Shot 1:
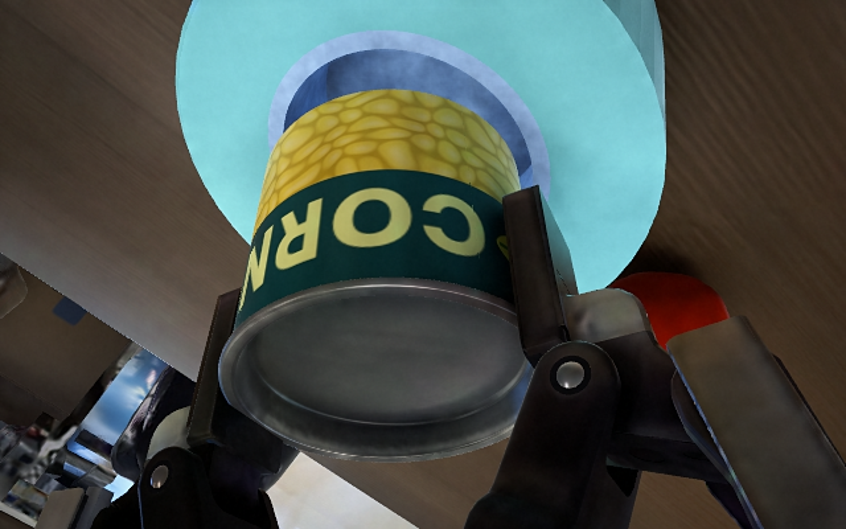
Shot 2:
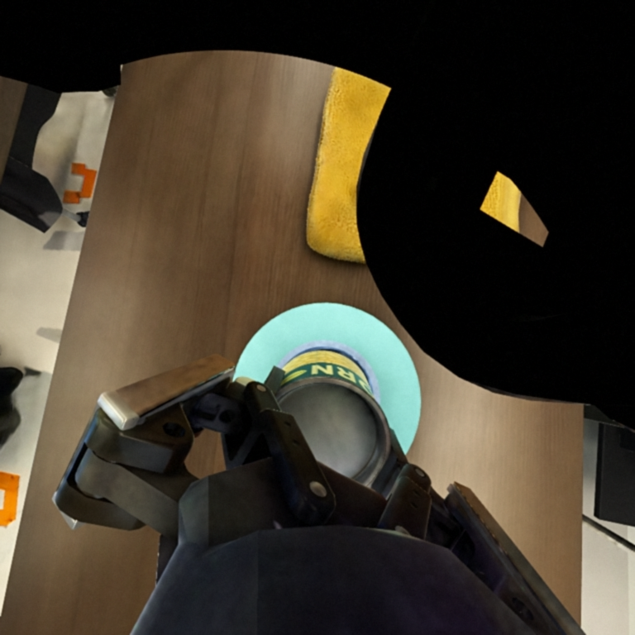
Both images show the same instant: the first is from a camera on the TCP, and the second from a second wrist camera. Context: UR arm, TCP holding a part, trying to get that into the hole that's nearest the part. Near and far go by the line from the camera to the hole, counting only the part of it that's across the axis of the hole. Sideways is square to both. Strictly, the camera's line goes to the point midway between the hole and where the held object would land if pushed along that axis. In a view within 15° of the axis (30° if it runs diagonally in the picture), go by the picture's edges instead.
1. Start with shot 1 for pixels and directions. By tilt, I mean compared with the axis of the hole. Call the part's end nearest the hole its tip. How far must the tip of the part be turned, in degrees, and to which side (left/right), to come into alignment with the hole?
17 degrees, right
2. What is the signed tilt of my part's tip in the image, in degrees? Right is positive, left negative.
-17°
